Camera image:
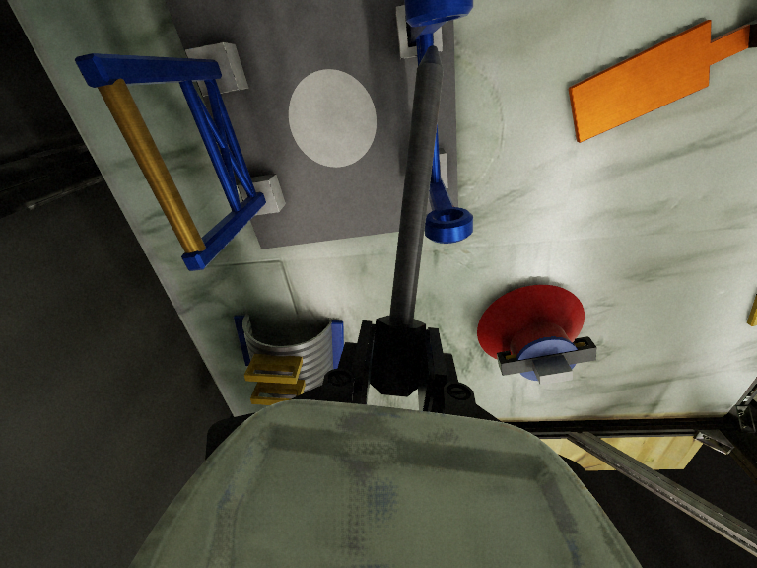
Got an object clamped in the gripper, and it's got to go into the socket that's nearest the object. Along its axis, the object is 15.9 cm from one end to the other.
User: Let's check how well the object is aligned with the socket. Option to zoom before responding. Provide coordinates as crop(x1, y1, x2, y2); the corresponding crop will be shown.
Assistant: crop(380, 0, 540, 160)
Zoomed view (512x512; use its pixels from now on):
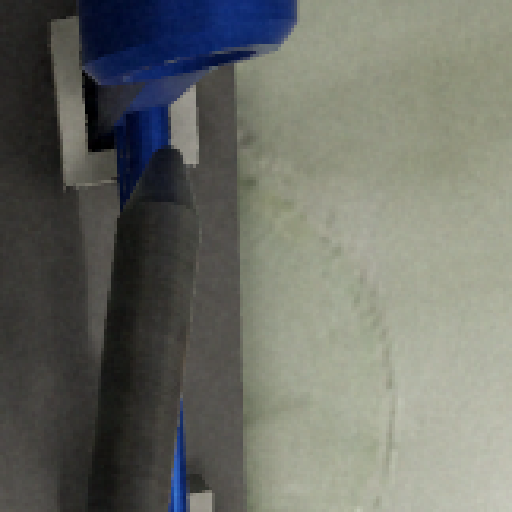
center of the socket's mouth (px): (188, 65)
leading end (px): (167, 153)
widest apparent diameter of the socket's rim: 129 px
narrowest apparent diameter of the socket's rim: 12 px
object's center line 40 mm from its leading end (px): (132, 454)
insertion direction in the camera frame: [-0.15, -0.83, -0.54]
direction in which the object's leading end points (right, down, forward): [0.10, -0.99, -0.14]
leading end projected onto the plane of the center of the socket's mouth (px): (163, 71)
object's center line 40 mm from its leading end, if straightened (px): (184, 459)

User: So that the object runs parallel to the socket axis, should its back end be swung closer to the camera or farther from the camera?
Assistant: farther

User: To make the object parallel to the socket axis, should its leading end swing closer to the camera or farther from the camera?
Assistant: closer

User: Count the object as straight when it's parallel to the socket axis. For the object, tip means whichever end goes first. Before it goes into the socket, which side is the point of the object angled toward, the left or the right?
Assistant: It's angled toward the right.

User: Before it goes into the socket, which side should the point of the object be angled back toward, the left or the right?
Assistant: It should be angled back toward the left.

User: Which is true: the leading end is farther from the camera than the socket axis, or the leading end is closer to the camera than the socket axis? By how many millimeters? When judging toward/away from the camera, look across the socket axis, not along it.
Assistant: Hard to tell from this view: somewhere between 7 mm closer and 11 mm farther. I'd look again from closer, or from another side.
